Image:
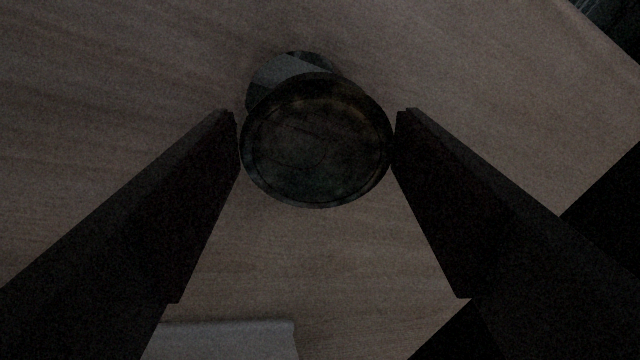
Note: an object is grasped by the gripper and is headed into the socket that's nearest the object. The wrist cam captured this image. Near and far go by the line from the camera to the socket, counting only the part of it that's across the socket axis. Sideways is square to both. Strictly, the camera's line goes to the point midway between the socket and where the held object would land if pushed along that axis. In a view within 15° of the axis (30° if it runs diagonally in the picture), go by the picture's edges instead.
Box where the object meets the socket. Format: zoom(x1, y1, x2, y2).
zoom(190, 0, 440, 250)
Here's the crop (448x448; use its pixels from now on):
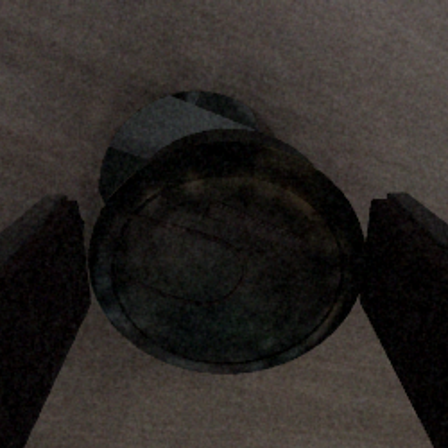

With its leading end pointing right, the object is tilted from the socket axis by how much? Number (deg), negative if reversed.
14

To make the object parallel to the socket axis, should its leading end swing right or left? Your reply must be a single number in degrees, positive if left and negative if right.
14

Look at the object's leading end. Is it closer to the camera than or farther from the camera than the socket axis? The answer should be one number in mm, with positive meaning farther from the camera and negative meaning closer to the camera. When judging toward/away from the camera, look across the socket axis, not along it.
-2.3

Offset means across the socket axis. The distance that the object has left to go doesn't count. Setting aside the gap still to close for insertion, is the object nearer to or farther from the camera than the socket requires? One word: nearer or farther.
nearer

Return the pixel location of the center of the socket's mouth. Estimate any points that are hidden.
(195, 190)

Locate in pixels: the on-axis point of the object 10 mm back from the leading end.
(229, 262)

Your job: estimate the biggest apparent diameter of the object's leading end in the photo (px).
217

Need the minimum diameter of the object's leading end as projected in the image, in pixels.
189

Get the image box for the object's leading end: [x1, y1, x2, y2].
[119, 127, 335, 317]

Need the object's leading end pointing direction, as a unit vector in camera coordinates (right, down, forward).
[-0.02, -0.64, 0.77]

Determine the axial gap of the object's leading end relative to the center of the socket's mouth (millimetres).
27.5

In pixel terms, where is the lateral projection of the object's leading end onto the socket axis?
(225, 246)

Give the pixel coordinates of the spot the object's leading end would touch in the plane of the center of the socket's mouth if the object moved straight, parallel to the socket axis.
(196, 178)
